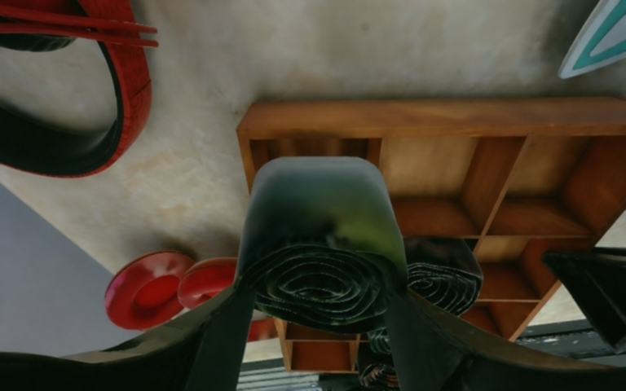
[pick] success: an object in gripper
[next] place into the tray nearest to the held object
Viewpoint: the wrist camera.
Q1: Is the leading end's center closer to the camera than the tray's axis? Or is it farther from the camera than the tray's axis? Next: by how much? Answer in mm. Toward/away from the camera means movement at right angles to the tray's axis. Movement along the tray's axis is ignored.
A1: closer, 1 mm

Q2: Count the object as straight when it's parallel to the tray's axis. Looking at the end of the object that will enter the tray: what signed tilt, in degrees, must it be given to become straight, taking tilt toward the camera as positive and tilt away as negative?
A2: -5°

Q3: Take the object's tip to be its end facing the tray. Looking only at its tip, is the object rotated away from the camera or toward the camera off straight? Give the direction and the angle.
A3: Toward the camera, 5°

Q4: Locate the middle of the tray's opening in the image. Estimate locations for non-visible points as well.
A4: (316, 193)

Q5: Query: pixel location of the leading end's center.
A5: (318, 207)

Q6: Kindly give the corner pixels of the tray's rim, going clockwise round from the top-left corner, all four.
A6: (248, 139), (382, 137), (369, 235), (266, 235)

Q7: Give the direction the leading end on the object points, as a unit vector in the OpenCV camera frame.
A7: [0.03, -0.67, 0.74]

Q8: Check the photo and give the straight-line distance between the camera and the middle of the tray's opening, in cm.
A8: 18.9 cm

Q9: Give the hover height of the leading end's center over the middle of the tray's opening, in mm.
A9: 16 mm

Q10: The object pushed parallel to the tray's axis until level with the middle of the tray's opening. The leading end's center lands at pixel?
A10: (318, 192)

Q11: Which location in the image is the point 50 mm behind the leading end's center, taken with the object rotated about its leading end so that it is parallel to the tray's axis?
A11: (317, 270)
